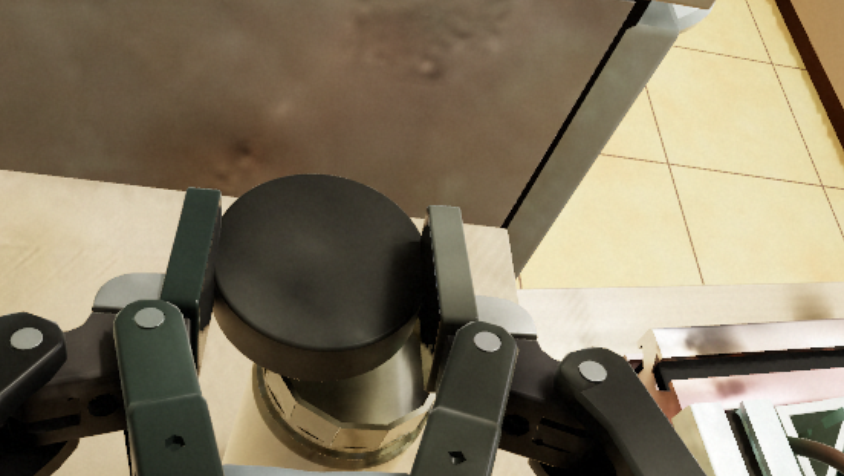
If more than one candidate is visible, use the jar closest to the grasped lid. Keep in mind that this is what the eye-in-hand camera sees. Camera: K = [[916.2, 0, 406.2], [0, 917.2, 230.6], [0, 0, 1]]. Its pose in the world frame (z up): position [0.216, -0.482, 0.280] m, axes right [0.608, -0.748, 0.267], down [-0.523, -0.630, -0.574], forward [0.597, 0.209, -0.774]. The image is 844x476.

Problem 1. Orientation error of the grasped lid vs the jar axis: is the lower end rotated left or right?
Right

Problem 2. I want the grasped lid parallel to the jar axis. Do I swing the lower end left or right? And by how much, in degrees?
Left, 5 degrees

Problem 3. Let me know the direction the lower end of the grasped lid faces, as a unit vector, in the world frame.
[0.03, -0.09, -1.00]

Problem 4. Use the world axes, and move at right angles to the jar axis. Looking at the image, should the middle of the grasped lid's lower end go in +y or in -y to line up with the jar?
-y

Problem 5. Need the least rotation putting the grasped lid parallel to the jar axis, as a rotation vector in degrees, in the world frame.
[5, 2, 0]

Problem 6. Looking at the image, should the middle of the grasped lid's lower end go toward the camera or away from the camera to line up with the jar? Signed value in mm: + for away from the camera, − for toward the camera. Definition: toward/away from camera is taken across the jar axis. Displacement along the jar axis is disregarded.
-6.2

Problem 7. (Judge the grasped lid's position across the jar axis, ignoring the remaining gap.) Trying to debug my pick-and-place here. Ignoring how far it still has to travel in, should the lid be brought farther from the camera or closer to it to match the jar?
Closer

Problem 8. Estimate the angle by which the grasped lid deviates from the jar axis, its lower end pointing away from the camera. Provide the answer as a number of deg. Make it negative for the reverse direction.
0
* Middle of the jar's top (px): (361, 346)
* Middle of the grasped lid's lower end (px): (316, 289)
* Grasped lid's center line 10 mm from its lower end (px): (321, 263)
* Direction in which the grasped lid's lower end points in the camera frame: [-0.18, 0.61, 0.77]
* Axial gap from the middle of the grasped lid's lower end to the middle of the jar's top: 5.0 mm
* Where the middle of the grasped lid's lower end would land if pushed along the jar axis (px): (312, 300)
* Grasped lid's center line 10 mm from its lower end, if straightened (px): (324, 265)
